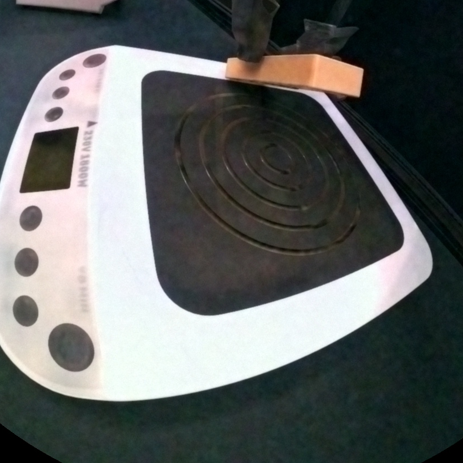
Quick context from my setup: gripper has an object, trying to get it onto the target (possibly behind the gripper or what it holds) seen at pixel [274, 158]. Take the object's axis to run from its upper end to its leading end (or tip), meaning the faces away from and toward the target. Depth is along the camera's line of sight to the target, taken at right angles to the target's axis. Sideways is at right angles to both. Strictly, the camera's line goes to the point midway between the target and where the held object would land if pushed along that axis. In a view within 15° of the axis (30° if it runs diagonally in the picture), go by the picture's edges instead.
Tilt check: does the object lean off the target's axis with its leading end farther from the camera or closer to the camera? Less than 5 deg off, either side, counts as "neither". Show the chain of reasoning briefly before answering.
If it were straight, the object would be seen about 65° from end-on
It's seen about 91° from end-on
Its upper end leans 91 - 65 = 26° farther from the camera, so its leading end points closer to the camera
Answer: Closer
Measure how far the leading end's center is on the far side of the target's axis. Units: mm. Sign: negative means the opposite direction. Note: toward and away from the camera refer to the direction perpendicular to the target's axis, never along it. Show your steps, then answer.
Leading end at [279, 86], target at [274, 158]
Gap along the axis ≈ 20.5 mm
Pushed straight on, it lands at [261, 119]
Its miss has a component of 26.2 px farther from the camera
Scale that way ≈ 1.28 px/mm
Offset = 26.2 / 1.28 = 20.5 mm
Answer: 20.5
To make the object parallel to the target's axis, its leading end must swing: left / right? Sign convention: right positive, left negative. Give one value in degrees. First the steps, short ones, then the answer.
Leading end at [279, 86]
10 mm back along its center line: [282, 64]
If it were straight, that would be at [288, 68]
The difference has a component of 8.0 px left
At about 2.24 px/mm, that's 8.0 / 2.24 = 3.6 mm
Its upper end leans asin(3.6 / 10) = 21° that way, so its leading end points right
Answer: -21
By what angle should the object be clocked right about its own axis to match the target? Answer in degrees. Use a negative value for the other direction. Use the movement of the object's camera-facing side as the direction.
1
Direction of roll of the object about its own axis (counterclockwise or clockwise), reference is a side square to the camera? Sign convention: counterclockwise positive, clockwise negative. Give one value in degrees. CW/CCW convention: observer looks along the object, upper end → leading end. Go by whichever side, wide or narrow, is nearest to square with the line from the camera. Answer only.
34
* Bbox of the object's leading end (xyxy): [223, 78, 360, 99]
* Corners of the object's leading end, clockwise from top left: [223, 78], [311, 89], [360, 99], [262, 84]
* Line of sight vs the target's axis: 51 deg
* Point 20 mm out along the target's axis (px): [296, 124]
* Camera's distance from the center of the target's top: 11.8 cm
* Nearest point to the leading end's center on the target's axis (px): [297, 123]
